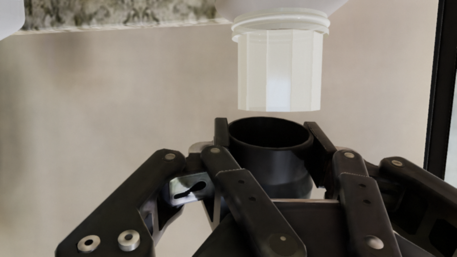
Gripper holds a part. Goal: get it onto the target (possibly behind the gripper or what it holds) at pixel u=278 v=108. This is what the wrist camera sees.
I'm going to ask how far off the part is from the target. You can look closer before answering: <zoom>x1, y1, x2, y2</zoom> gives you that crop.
<zoom>190, 60, 360, 230</zoom>
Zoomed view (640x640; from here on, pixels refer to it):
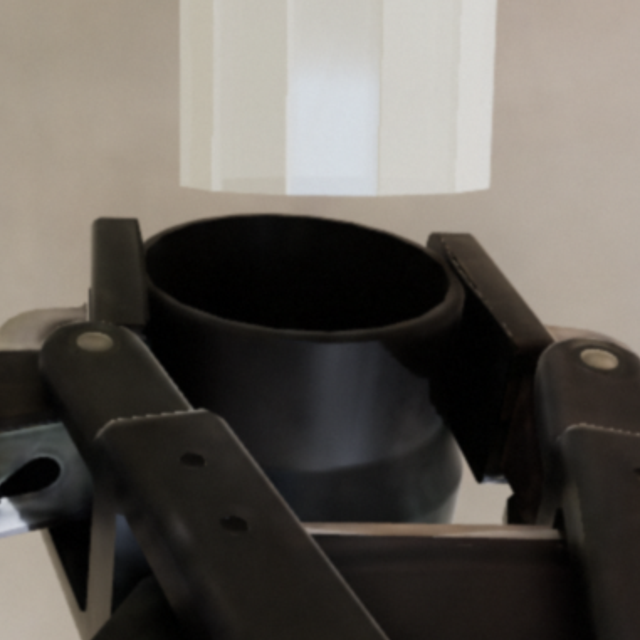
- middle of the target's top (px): (331, 185)
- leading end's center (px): (294, 265)
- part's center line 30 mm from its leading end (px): (279, 447)
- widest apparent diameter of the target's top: 307 px
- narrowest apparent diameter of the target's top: 19 px
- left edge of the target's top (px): (180, 183)
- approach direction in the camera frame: [0.00, -0.99, -0.13]
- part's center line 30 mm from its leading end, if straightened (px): (290, 469)
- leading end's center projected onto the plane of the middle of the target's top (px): (295, 183)
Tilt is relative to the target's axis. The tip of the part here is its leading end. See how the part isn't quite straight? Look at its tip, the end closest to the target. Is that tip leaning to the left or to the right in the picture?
Right
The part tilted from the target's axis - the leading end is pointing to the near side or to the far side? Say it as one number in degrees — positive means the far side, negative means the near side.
-14
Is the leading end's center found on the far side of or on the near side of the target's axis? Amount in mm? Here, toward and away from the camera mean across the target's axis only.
Can't tell exactly from this view: probably between 2.0 mm to the near side and 13.0 mm to the far side. I'd look again from closer, or from another side.
